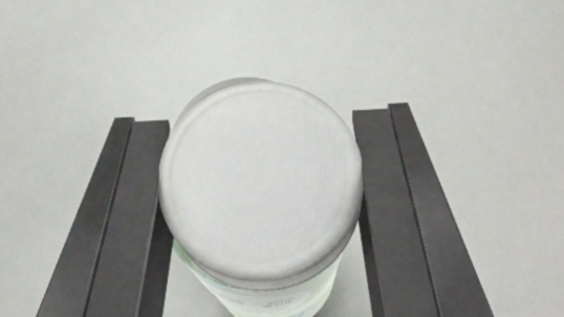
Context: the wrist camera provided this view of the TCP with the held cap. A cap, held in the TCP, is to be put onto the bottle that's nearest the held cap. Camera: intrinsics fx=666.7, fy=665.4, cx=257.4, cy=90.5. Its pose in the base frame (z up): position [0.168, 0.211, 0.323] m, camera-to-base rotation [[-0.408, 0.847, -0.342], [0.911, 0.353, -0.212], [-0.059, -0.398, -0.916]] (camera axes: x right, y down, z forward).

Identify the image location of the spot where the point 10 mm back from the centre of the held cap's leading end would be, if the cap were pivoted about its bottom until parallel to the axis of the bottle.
[260, 177]
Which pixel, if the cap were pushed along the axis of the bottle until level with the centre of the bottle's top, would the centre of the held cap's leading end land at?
[265, 199]
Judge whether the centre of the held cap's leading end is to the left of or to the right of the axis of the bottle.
Right
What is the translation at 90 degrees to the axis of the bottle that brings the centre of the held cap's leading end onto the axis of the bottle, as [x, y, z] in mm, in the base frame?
[-9.3, -9.1, 0.0]
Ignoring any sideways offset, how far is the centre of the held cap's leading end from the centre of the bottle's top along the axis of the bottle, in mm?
7.3 mm
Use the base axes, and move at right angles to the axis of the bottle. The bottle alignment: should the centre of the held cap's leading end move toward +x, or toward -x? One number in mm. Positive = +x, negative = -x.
-9.3
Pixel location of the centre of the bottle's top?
[244, 146]
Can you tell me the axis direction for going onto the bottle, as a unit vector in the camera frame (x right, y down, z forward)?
[0.06, 0.40, 0.92]
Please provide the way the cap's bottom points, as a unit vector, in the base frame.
[-0.02, 0.00, -1.00]
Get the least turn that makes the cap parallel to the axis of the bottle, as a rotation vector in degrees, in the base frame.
[0, -1, 0]
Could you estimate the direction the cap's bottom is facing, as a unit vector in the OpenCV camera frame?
[0.07, 0.39, 0.92]
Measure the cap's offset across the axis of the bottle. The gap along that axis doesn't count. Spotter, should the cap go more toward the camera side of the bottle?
No
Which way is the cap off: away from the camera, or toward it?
toward
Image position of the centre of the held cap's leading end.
[263, 190]
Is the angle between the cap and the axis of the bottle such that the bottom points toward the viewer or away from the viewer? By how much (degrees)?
Away, 1 degree
